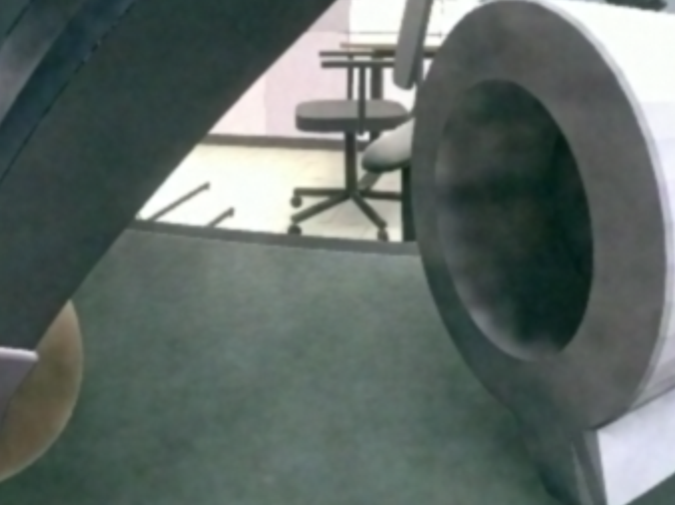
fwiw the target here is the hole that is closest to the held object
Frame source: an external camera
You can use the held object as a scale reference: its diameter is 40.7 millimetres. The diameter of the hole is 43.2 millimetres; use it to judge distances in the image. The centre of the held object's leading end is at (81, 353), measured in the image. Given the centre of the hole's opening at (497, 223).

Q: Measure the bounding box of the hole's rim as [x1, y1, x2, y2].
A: [435, 79, 593, 360]

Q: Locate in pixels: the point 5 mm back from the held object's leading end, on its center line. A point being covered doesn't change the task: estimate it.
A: (48, 351)

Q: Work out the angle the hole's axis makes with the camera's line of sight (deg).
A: 59°

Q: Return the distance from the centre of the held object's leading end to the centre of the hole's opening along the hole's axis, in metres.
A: 0.0632 m

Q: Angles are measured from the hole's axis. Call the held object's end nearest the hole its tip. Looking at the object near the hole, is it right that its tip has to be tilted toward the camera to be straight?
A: Yes

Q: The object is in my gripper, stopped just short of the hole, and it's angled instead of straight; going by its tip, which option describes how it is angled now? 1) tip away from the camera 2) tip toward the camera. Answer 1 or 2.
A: 1

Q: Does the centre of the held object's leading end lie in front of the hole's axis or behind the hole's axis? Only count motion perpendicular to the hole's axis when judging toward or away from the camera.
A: Behind

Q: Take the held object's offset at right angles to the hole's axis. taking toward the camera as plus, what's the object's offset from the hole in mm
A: -8.4 mm

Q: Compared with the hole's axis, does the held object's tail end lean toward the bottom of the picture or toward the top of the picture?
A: Up
